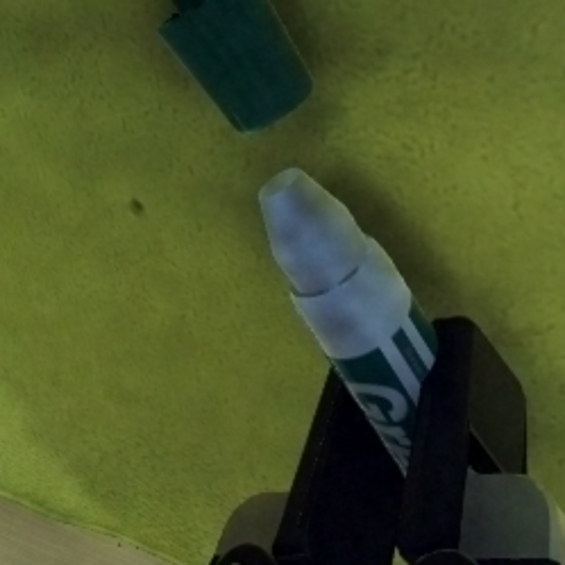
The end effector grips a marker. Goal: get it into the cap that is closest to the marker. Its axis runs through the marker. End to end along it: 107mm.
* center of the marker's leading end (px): (279, 182)
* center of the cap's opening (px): (276, 106)
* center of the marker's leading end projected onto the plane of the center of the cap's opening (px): (250, 141)
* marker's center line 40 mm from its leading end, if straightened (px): (403, 362)
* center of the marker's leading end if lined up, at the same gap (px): (302, 145)

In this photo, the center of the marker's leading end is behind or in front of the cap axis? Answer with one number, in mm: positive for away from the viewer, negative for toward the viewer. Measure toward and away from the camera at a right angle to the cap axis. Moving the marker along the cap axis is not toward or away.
-8

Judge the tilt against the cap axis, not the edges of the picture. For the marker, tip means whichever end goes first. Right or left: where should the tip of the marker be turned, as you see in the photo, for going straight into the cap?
left

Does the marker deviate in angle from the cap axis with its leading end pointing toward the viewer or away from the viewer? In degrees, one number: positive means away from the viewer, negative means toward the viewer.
2
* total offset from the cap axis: 11 mm
